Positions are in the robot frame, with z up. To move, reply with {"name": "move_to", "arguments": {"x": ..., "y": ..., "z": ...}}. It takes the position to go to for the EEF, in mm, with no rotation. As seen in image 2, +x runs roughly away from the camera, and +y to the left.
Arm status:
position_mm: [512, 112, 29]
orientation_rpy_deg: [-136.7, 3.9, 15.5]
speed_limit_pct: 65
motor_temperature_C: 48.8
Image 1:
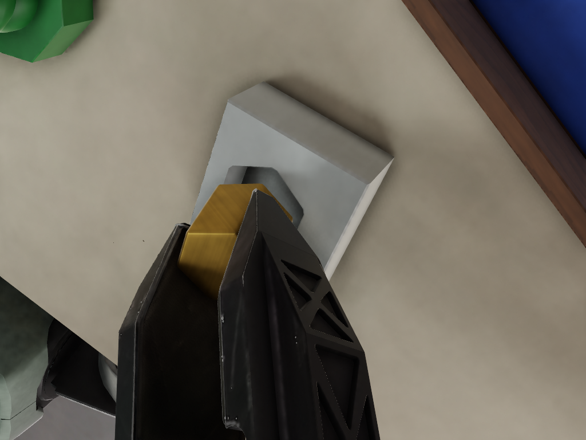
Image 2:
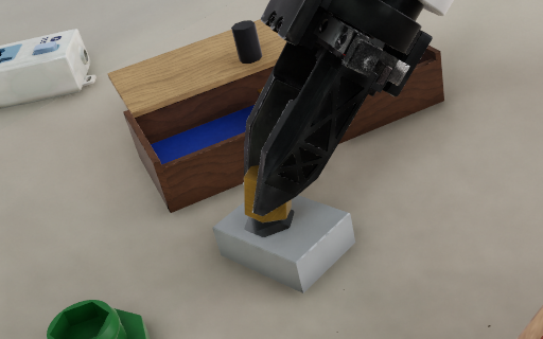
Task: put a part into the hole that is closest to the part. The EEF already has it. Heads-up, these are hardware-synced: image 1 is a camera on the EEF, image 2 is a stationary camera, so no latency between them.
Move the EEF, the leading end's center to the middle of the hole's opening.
{"name": "move_to", "arguments": {"x": 512, "y": 112, "z": 24}}
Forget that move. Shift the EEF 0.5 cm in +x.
{"name": "move_to", "arguments": {"x": 517, "y": 112, "z": 29}}
